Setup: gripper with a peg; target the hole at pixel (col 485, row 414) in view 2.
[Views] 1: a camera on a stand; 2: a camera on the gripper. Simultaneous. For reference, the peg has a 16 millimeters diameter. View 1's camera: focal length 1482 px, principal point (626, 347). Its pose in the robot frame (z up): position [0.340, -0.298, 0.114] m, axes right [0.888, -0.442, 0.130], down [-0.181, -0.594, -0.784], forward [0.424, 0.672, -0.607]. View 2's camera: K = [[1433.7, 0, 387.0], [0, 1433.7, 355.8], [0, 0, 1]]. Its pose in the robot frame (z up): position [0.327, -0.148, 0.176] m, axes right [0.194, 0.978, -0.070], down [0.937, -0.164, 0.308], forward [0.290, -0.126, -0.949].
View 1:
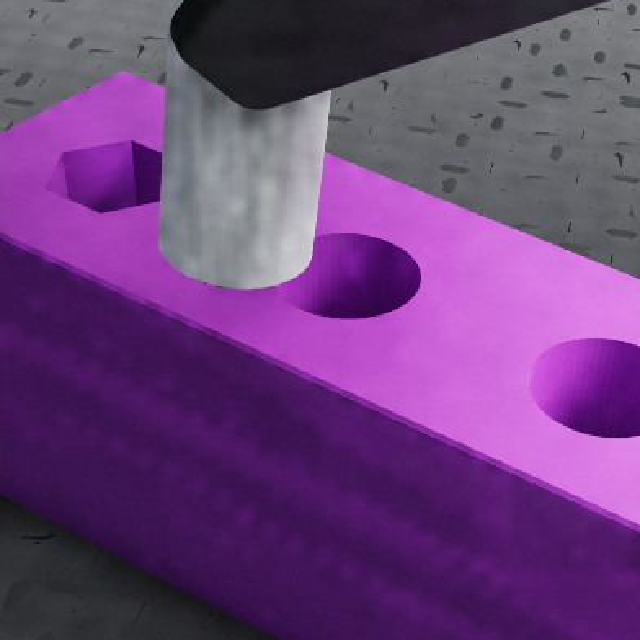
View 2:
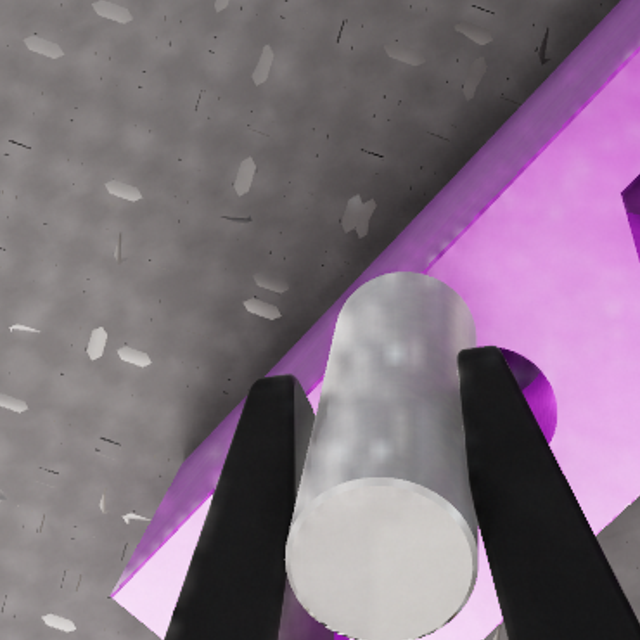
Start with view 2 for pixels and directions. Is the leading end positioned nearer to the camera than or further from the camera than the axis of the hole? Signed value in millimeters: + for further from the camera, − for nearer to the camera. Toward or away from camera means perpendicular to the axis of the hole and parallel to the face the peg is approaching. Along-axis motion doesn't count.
-12.4

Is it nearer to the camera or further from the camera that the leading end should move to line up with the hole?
further
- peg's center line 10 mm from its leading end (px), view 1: (242, 169)
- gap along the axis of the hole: 10.7 mm
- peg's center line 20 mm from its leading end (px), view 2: (397, 413)
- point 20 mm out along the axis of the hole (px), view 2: (484, 477)

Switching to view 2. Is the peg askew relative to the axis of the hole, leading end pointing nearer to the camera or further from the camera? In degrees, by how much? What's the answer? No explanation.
nearer, 5°

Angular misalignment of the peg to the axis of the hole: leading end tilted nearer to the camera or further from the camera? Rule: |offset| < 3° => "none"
nearer
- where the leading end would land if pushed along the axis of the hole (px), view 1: (238, 328)

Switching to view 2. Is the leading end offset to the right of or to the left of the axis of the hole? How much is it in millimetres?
left, 10.3 mm
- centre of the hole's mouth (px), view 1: (347, 274)

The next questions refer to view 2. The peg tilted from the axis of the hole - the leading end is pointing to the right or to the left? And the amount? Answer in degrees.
left, 1°

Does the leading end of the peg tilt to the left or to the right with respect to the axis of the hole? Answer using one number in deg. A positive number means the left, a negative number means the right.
1
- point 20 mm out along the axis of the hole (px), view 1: (349, 128)
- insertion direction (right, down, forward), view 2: [0.07, -0.31, 0.95]
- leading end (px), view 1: (236, 249)
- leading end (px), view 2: (405, 336)

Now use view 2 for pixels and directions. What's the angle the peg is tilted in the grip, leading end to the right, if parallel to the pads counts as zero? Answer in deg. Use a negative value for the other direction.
0
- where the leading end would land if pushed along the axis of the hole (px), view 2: (411, 310)
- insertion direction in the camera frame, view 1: [-0.13, 0.78, 0.61]
